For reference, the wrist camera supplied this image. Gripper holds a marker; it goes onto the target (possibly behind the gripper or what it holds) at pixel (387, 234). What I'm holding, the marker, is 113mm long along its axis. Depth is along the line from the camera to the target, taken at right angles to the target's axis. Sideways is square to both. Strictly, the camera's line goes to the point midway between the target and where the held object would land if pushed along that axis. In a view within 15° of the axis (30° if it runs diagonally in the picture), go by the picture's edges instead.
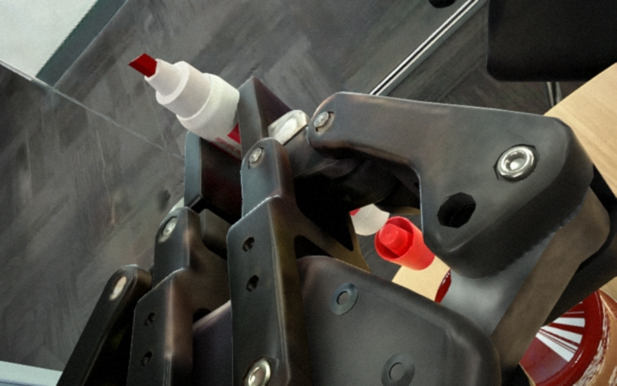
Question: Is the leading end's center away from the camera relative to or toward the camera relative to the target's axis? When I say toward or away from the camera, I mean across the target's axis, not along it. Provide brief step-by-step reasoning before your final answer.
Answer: Leading end at (369, 213), target at (387, 234)
Gap along the axis ≈ 14.3 mm
Pushed straight on, it lands at (388, 226)
Its miss has a component of 3.2 px away from the camera
Scale that way ≈ 2.01 px/mm
Offset = 3.2 / 2.01 = 1.6 mm
Answer: away
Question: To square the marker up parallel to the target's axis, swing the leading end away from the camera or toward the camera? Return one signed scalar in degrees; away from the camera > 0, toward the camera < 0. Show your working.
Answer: If it were straight, the marker would be seen about 39° from end-on
It's seen about 38° from end-on
Its tail end leans 39 - 38 = 1° toward the camera, so its leading end points away from the camera
Answer: -1
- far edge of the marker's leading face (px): (354, 204)
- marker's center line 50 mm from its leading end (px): (289, 160)
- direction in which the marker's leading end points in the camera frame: [0.60, 0.37, 0.71]
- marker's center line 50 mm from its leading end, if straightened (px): (288, 160)
